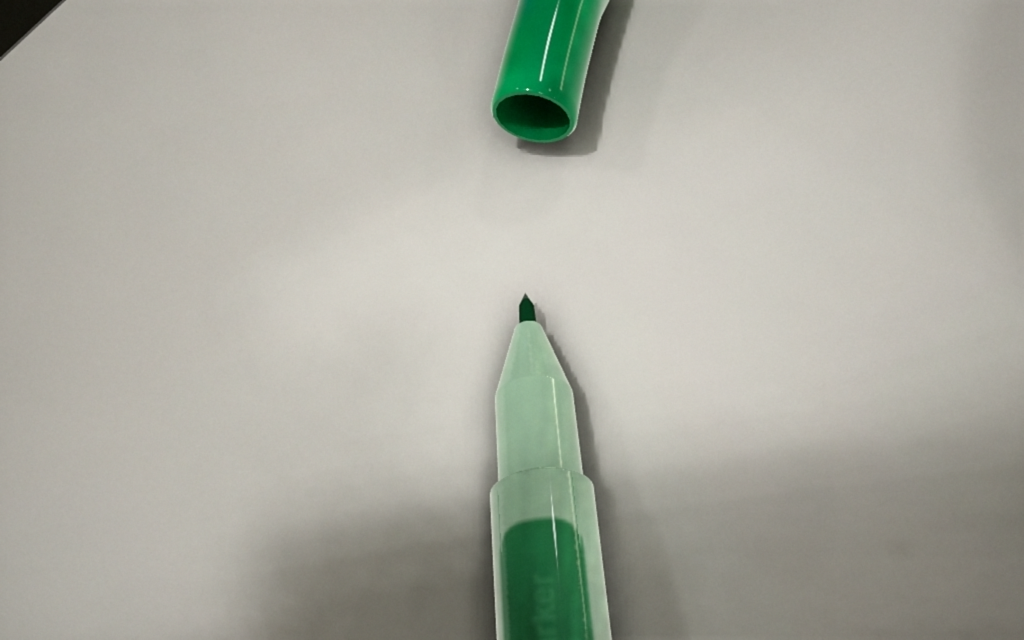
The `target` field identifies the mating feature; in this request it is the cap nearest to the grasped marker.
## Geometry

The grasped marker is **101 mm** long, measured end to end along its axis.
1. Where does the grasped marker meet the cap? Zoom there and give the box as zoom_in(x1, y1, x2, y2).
zoom_in(250, 0, 880, 630)
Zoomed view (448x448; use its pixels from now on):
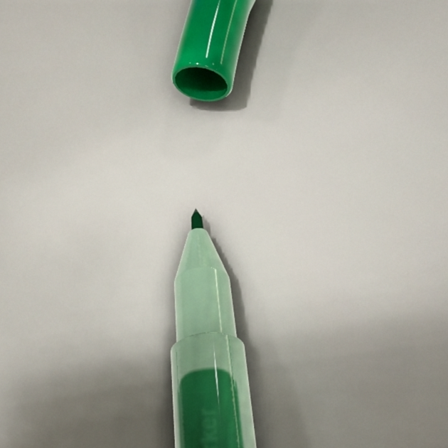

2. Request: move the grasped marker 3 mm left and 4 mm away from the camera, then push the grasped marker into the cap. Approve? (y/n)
No. That move goes the wrong way. Tilt the grasped marker's back end 13° left and 15° away from the camera, pivoting on its leading end. Shift the grasped marker 3 mm left and 4 mm towards the camera. Then guide it straight in.

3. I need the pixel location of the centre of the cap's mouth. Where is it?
[201, 83]

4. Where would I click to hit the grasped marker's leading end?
[195, 208]

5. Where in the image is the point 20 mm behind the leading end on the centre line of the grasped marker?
[204, 317]

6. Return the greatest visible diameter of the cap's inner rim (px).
53

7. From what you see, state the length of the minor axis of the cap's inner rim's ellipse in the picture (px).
31

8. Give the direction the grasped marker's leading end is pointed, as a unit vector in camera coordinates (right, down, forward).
[-0.06, -0.81, 0.59]

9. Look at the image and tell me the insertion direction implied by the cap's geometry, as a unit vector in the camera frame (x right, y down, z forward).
[0.19, -0.90, 0.38]

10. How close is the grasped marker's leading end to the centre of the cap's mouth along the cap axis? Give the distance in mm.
21 mm

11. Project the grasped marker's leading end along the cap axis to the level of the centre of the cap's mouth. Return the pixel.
[218, 100]

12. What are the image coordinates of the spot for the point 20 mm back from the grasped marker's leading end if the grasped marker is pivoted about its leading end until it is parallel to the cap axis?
[170, 327]

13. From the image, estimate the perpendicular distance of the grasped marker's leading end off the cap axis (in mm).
5
